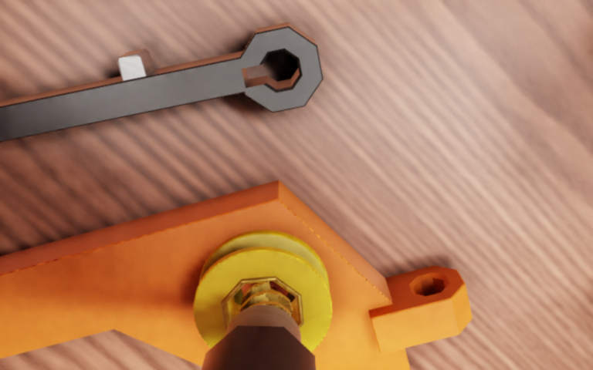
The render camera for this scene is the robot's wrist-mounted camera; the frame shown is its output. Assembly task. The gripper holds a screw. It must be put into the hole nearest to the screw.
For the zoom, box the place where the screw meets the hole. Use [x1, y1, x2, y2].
[160, 160, 370, 370]
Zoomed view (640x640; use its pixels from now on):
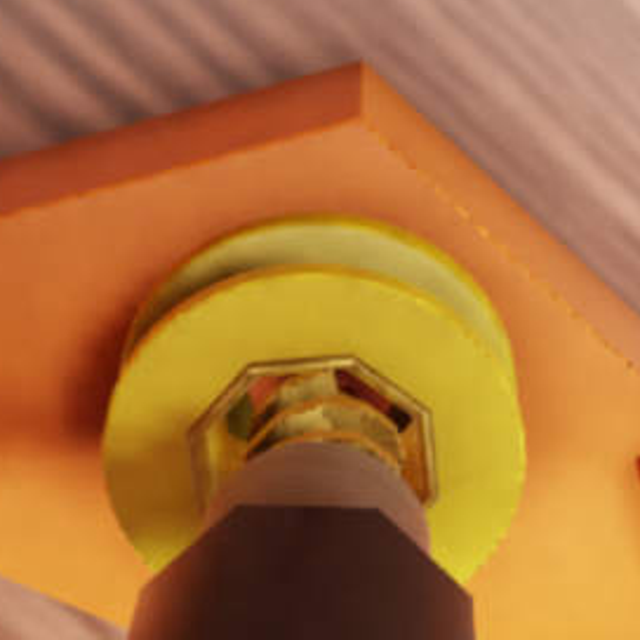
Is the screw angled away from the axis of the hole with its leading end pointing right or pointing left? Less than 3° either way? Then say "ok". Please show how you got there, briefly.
Leading end at (325, 434)
20 mm back along its center line: (312, 579)
If it were straight, that would be at (317, 598)
The difference has a component of 5.9 px left
At about 14.94 px/mm, that's 5.9 / 14.94 = 0.4 mm
Its tail end leans asin(0.4 / 20) = 1° that way, so its leading end points right
=> ok
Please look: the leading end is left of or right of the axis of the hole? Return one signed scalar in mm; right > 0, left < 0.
+0.8
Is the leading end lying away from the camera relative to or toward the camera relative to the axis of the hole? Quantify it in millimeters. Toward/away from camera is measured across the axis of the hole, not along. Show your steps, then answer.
Leading end at (325, 434), hole at (313, 467)
Gap along the axis ≈ 2.0 mm
Pushed straight in, it lands at (326, 420)
Its miss has a component of 47.5 px toward the camera
Scale that way ≈ 10.79 px/mm
Offset = 47.5 / 10.79 = 4.4 mm
=> Toward, 4.4 mm
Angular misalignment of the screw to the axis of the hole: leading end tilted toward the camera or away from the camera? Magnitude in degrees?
Away, 4°
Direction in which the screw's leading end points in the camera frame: [-0.01, -0.28, 0.96]
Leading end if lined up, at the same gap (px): (312, 482)
